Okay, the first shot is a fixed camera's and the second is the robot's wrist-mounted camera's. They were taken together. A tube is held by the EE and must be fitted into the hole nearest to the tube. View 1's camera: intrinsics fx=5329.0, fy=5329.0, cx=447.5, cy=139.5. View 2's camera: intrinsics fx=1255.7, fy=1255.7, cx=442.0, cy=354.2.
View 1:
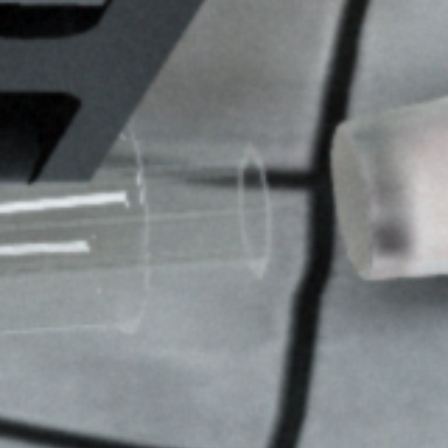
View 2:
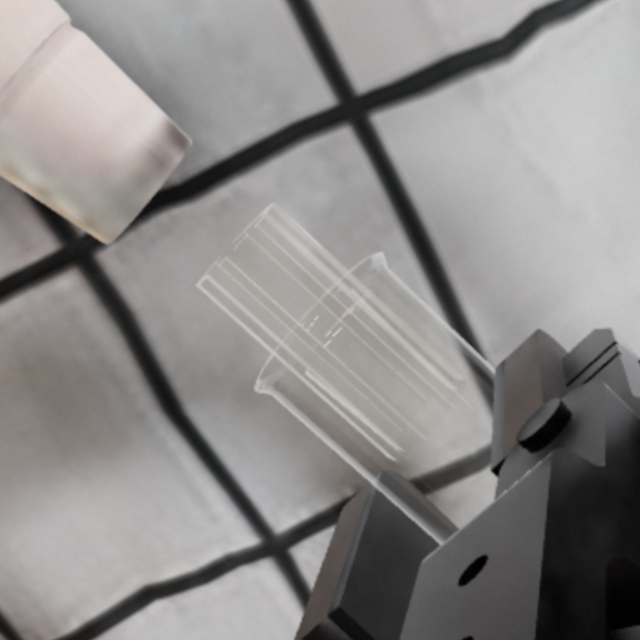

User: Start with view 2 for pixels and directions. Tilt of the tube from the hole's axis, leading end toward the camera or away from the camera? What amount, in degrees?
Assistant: away, 4.0°
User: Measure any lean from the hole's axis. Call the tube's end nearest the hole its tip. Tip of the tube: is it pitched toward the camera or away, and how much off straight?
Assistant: Away, 4.0°
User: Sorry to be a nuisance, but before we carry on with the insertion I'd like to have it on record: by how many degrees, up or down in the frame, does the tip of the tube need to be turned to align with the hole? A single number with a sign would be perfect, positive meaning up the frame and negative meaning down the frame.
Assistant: -3.3°
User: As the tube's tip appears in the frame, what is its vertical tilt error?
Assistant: Tip tilted up
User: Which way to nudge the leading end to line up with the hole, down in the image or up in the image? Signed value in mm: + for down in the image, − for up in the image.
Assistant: +1.6
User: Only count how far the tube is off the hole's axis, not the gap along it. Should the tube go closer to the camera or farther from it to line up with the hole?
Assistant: Farther
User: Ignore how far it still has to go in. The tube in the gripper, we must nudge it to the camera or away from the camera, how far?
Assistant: Away from the camera, 4.0 mm.
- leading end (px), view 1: (254, 210)
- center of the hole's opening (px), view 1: (350, 201)
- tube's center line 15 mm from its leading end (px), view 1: (94, 221)
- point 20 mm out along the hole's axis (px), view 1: (142, 234)
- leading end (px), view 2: (235, 244)
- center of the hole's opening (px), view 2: (150, 194)
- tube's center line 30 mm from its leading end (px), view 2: (430, 423)
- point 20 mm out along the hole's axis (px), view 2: (290, 307)
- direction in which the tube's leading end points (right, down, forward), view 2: [-0.71, -0.66, -0.23]
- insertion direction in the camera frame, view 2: [-0.73, -0.61, -0.30]
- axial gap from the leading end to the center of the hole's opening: 10.0 mm
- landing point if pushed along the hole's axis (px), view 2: (161, 184)
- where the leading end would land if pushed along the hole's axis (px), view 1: (359, 193)
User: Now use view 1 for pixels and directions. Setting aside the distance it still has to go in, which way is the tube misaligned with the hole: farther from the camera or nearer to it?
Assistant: Nearer
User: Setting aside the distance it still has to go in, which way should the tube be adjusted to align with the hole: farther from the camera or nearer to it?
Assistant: Farther
